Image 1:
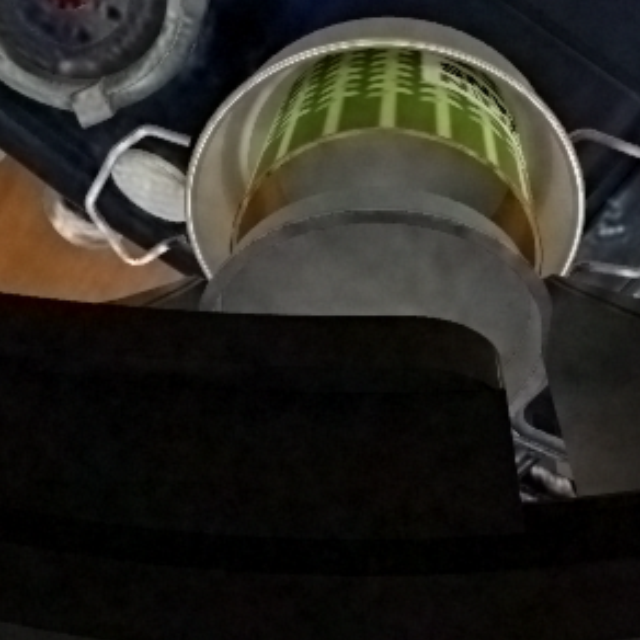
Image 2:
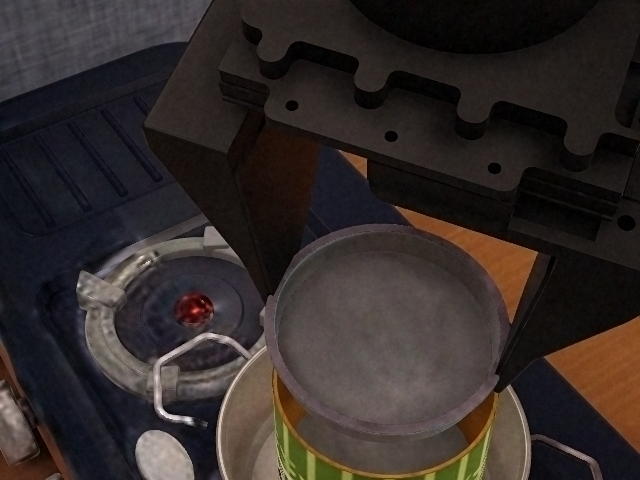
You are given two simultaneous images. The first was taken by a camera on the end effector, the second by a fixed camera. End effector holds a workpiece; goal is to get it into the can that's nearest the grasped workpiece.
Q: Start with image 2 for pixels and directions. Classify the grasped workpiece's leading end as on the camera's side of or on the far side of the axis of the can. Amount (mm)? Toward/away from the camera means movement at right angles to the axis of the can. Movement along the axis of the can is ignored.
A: 0 mm
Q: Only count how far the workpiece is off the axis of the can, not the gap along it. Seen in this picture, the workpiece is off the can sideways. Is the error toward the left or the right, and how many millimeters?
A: Toward the left, 1 mm
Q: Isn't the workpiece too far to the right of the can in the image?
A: No
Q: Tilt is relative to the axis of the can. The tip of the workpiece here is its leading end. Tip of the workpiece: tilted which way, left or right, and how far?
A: 1.6° to the left
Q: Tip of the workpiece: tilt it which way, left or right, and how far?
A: 1.6° to the right
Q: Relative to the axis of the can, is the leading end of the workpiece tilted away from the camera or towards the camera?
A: away
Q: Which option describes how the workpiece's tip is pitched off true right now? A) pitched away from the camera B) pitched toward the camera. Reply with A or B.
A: A
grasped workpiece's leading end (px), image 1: [376, 312]
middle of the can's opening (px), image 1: [385, 266]
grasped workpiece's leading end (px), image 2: [384, 342]
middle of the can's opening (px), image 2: [385, 378]
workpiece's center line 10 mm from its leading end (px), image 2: [387, 323]
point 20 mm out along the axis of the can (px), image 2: [389, 334]
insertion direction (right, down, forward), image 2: [-0.01, 0.68, 0.73]
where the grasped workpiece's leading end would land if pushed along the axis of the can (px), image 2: [381, 377]
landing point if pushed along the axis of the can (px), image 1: [379, 266]
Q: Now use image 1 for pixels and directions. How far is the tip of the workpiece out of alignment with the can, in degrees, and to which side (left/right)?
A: 3.4 degrees, left
